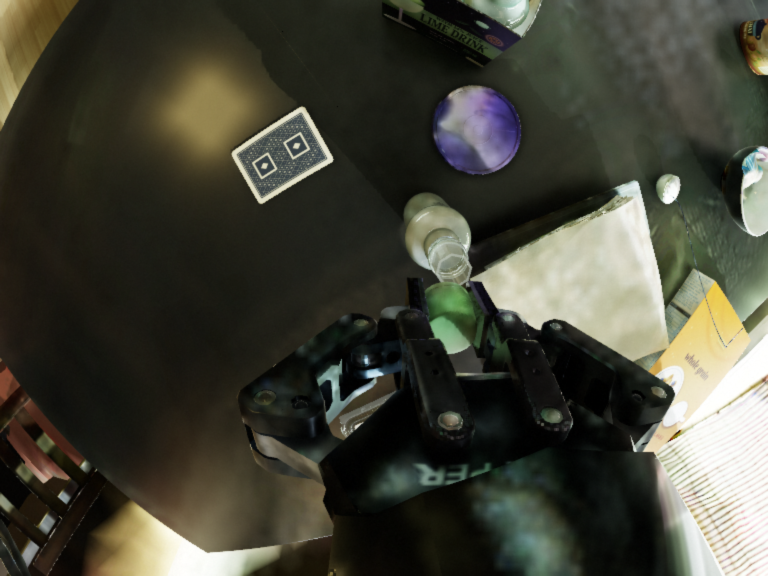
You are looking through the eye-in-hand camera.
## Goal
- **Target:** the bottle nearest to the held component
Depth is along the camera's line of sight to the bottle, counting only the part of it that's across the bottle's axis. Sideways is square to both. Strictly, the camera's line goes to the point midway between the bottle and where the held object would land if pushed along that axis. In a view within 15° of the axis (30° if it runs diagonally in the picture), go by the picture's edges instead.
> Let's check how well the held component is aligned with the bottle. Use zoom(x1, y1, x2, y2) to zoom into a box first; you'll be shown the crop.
zoom(390, 230, 510, 350)
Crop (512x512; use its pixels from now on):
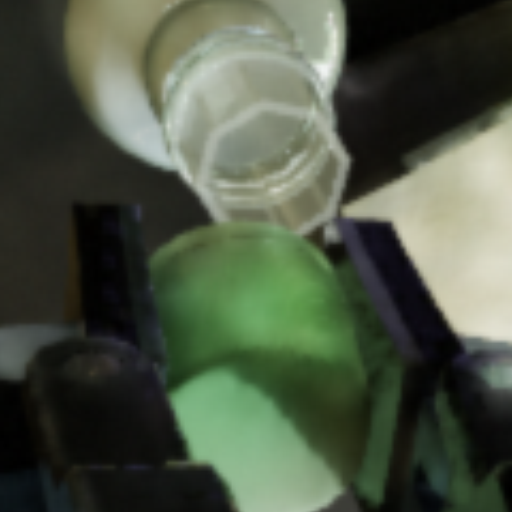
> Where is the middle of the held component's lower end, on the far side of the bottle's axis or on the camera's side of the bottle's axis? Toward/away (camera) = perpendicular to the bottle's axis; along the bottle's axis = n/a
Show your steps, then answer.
Leading end at (232, 312), bottle at (273, 174)
Gap along the axis ≈ 28.7 mm
Pushed straight on, it lands at (201, 216)
Its miss has a component of 11.6 px away from the camera
Scale that way ≈ 7.1 px/mm
Offset = 11.6 / 7.1 = 1.6 mm
Answer: far side
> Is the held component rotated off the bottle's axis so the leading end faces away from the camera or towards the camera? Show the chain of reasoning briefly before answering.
If it were straight, the held component would be seen about 27° from end-on
It's seen about 37° from end-on
Its back end leans 37 - 27 = 10° away from the camera, so its leading end points towards the camera
Answer: towards
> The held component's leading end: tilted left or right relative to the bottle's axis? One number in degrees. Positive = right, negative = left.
5
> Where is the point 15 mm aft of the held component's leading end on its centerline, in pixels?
(248, 397)
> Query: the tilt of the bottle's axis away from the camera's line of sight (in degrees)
23
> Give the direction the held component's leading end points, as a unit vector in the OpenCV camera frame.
[0.03, -0.56, 0.83]
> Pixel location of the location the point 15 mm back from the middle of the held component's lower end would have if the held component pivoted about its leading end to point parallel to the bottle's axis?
(252, 374)
